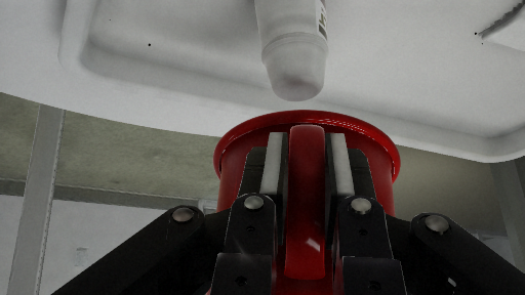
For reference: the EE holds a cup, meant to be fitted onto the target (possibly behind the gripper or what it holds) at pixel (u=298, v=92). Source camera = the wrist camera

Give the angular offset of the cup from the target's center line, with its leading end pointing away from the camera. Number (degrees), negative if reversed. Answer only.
11.4

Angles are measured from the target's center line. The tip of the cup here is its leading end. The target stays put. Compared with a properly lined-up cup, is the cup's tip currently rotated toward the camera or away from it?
The tip is rotated 11.4° away from the camera.

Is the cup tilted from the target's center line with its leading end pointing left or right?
Right

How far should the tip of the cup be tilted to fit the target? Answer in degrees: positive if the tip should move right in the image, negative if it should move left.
-4.6°
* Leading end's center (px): x=304, y=163
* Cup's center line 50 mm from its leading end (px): x=303, y=259
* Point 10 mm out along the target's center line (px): x=299, y=109
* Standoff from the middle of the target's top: 40.9 mm
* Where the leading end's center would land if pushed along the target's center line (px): x=298, y=93
